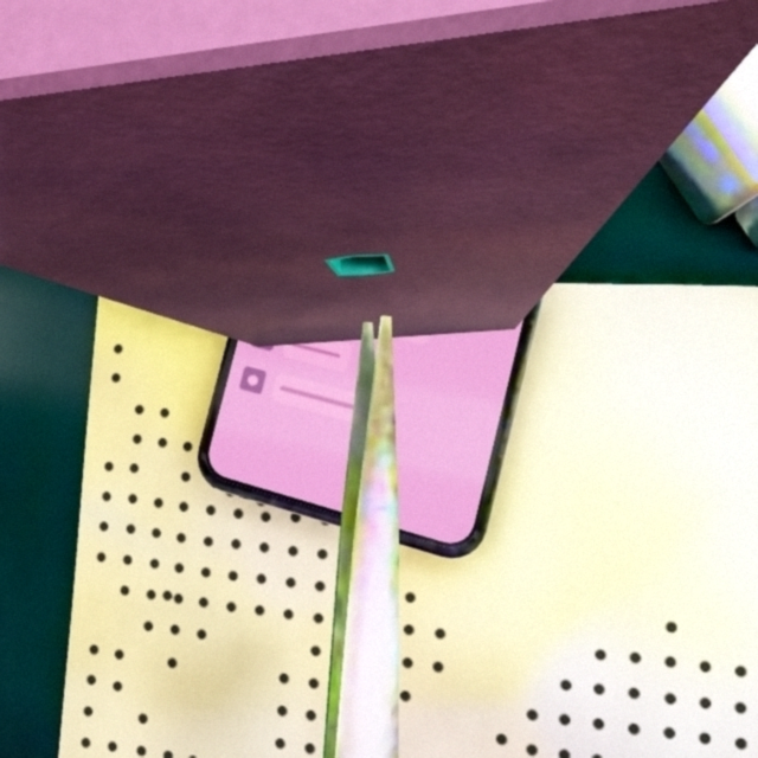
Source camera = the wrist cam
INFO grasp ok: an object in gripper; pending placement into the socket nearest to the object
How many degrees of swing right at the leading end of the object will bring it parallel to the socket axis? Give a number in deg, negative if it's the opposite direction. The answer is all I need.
-5
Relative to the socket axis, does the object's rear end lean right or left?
left
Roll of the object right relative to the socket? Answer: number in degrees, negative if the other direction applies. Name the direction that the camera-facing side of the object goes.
35
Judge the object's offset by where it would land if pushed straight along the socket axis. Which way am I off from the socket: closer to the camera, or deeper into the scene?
Deeper into the scene.
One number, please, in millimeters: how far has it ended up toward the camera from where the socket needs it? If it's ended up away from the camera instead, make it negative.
-6.6 mm
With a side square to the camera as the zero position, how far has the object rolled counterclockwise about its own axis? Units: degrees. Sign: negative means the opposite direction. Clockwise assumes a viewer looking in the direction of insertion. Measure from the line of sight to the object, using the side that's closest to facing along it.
-27
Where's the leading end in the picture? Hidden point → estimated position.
[376, 318]
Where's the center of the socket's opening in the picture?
[361, 265]
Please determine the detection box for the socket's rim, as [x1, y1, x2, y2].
[330, 256, 390, 274]
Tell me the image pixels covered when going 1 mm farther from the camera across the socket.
2.2
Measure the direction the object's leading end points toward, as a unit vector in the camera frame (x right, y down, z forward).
[0.04, -1.00, 0.07]
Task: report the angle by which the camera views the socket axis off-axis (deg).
75°
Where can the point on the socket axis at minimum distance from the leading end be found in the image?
[363, 310]
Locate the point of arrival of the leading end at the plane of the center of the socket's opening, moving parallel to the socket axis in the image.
[374, 278]
